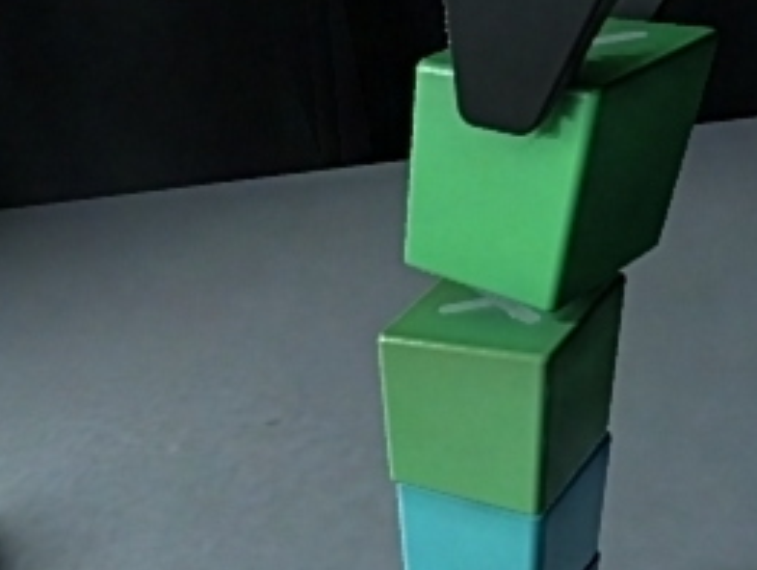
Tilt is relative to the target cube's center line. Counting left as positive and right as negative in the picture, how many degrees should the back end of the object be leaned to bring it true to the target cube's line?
7°

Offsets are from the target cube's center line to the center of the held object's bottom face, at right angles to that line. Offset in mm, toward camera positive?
-10.2 mm

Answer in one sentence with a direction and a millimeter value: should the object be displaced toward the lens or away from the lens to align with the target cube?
It should be displaced 10.2 mm toward the lens.

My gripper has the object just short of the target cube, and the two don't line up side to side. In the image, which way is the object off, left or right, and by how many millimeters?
Right, 4.1 mm

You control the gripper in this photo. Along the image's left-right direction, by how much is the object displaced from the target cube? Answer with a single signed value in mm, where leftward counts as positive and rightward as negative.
-4.1 mm

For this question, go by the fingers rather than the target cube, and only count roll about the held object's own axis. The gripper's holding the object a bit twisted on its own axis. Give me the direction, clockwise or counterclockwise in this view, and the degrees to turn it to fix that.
Counterclockwise, 11°

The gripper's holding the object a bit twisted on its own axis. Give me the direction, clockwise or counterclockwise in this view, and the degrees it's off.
Clockwise, 11°

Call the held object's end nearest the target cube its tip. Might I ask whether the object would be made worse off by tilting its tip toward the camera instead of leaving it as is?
No

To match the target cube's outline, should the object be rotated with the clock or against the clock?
against

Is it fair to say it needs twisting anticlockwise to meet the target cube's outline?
Yes

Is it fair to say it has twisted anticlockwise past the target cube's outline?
No
